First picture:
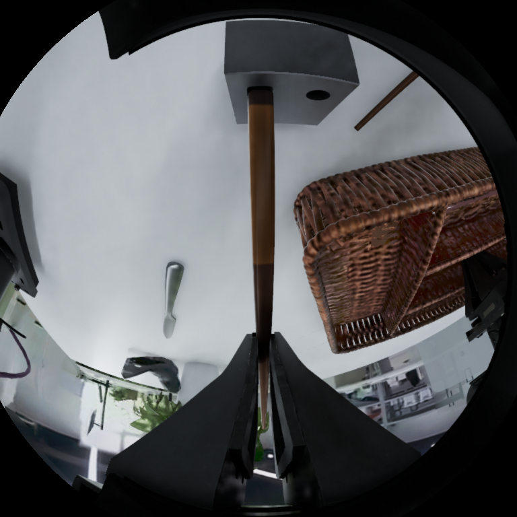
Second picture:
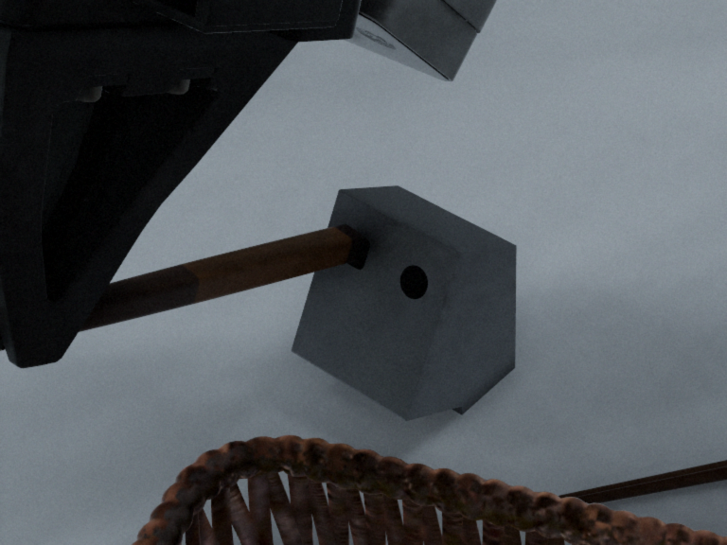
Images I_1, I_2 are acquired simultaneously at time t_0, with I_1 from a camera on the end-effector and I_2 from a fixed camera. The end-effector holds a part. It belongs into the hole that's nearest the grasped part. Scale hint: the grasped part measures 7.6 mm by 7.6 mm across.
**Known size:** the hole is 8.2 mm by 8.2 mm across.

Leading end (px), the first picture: [260, 93]
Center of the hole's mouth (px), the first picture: [259, 92]
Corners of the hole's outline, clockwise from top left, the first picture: [246, 86], [273, 86], [271, 97], [247, 97]
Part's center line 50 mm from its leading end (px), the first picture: [262, 243]
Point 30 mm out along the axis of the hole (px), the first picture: [263, 178]
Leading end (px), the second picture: [352, 241]
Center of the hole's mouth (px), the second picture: [354, 249]
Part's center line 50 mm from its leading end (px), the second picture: [205, 279]
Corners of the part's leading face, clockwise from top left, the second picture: [345, 221], [367, 235], [359, 262], [337, 247]
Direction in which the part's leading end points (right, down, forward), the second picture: [0.64, -0.18, 0.74]
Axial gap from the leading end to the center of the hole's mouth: 2 mm
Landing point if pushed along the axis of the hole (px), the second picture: [356, 241]
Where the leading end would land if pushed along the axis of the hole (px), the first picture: [259, 88]

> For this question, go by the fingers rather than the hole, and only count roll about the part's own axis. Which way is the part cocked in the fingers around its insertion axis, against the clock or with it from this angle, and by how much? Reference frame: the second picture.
With the clock, 6.4°

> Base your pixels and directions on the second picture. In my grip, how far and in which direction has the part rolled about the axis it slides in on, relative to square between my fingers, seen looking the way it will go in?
6.4° clockwise

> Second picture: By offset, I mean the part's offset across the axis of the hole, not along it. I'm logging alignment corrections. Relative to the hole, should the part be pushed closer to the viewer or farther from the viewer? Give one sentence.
It should be pushed farther from the viewer.

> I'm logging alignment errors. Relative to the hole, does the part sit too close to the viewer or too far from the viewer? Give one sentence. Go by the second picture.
It sits too close to the viewer.

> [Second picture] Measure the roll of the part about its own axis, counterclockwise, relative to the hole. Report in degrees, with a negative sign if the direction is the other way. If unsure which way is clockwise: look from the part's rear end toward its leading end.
-4.6

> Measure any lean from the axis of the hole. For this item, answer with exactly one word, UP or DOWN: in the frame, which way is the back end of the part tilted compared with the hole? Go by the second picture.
DOWN

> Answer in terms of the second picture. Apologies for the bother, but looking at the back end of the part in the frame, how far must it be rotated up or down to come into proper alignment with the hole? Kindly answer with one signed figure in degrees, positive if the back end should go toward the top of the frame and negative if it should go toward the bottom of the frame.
+5.4°

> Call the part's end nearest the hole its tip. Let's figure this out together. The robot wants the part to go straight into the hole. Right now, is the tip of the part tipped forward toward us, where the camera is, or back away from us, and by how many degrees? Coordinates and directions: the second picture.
Forward toward us, 3.6 degrees.

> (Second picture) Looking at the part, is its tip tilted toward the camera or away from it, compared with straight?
toward
